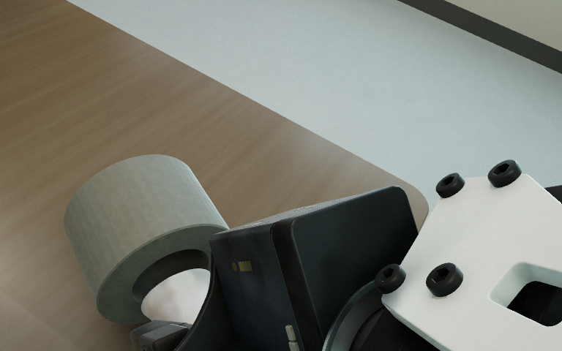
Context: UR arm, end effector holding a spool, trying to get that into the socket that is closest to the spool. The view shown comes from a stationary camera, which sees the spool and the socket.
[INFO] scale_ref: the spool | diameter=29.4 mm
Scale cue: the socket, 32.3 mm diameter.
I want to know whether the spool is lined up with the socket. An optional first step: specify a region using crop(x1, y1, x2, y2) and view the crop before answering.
crop(120, 191, 280, 351)
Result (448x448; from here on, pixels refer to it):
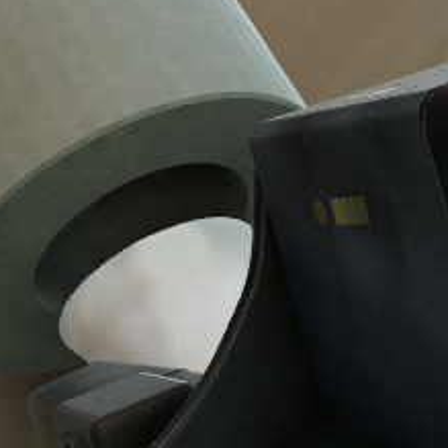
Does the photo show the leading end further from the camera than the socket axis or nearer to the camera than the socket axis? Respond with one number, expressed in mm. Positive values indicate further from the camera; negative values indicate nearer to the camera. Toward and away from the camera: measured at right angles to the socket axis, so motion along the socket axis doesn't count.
1.6
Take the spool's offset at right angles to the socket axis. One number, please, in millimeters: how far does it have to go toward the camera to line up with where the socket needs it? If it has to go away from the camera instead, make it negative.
+1.6 mm
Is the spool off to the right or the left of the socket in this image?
The left
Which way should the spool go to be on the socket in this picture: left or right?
right
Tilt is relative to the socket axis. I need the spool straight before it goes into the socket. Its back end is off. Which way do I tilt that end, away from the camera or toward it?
Toward the camera.
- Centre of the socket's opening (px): (144, 241)
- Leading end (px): (159, 282)
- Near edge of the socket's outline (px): (116, 187)
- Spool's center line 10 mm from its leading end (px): (189, 342)
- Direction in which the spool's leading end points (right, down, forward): [-0.51, -0.70, 0.49]
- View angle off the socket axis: 60°
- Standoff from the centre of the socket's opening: 5.9 mm
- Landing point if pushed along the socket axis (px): (141, 249)
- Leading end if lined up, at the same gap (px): (162, 274)
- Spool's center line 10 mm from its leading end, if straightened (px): (189, 339)
